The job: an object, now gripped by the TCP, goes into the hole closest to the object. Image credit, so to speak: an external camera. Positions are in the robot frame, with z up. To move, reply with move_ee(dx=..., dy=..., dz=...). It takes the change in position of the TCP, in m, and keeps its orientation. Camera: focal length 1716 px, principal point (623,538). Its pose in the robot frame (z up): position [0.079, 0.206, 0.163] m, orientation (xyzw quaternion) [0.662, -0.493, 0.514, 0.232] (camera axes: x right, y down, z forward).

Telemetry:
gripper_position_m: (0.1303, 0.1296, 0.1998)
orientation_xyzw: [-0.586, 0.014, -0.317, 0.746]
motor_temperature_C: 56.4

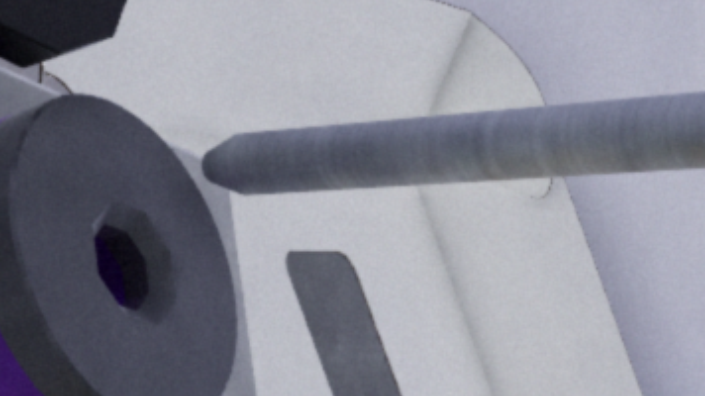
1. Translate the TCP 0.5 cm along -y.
move_ee(dx=0.0000, dy=-0.0050, dz=0.0000)
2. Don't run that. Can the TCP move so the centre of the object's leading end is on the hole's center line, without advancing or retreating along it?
move_ee(dx=-0.0092, dy=0.0016, dz=0.0000)
